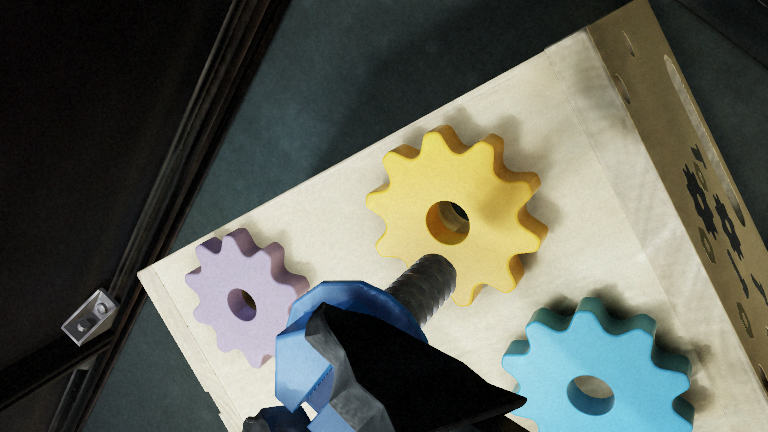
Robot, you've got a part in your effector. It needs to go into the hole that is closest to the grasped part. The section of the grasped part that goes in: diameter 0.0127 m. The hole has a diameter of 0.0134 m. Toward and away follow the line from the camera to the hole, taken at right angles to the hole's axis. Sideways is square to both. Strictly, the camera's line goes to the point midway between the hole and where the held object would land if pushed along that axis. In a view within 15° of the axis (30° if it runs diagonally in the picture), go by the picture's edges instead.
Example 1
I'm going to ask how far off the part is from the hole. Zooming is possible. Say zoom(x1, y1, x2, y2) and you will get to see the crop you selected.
zoom(350, 180, 560, 390)
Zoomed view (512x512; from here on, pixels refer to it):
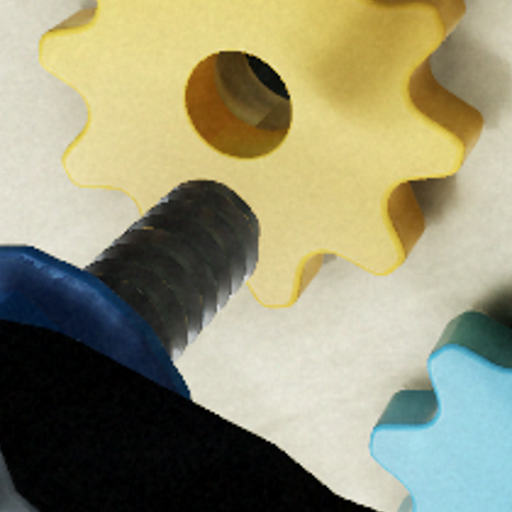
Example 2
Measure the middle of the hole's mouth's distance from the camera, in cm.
18.9 cm
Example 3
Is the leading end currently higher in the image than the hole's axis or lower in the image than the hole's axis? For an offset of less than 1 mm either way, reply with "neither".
Lower
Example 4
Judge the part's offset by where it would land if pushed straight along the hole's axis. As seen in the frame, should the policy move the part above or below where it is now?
Above
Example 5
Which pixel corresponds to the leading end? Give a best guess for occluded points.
(213, 222)
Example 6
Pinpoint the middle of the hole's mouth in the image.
(237, 104)
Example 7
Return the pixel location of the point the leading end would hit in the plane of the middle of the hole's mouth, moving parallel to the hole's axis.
(270, 161)
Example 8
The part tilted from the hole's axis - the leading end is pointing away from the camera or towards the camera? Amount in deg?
Away, 3°
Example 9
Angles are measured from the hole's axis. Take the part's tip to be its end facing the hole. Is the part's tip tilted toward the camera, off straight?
No.
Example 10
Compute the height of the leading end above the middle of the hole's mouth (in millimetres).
18 mm
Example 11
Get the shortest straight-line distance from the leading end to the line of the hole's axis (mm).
8 mm
